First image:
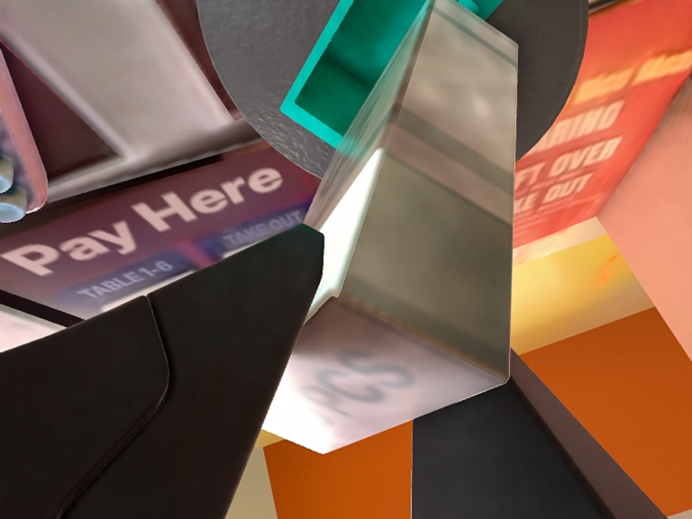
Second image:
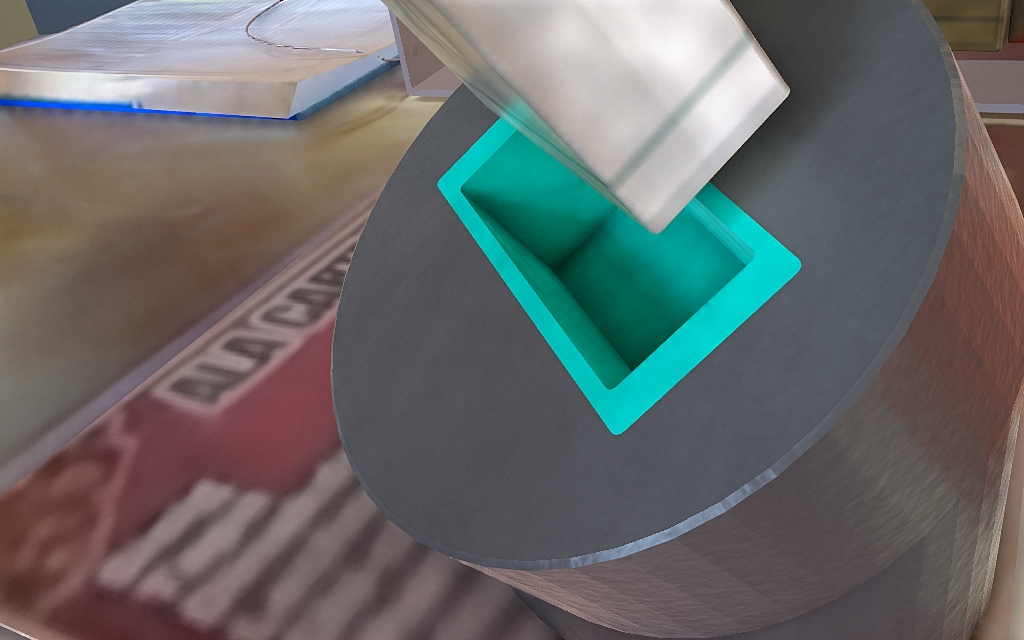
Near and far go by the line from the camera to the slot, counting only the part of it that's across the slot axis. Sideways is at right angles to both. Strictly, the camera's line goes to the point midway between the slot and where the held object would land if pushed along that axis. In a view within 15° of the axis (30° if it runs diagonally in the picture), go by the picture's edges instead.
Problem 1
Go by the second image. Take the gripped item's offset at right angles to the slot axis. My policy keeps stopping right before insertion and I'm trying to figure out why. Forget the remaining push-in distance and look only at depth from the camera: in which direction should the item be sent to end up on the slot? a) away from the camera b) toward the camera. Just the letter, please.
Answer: b
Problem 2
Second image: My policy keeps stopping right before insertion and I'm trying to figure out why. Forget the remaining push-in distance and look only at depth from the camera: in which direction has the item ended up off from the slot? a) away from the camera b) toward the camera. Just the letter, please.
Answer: a
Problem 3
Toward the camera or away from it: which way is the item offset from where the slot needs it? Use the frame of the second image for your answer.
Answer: Away
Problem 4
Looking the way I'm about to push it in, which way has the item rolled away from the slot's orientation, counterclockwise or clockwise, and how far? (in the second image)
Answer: Counterclockwise, 5°.
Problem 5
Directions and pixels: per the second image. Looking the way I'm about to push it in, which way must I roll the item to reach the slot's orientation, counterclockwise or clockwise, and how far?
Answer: Clockwise, 5°.
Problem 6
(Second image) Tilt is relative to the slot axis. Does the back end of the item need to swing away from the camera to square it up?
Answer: No
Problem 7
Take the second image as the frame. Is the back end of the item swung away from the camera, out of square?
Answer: Yes
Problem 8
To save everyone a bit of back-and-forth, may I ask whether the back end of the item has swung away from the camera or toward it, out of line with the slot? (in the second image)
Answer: Away
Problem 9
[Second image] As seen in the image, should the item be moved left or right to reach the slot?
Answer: Left
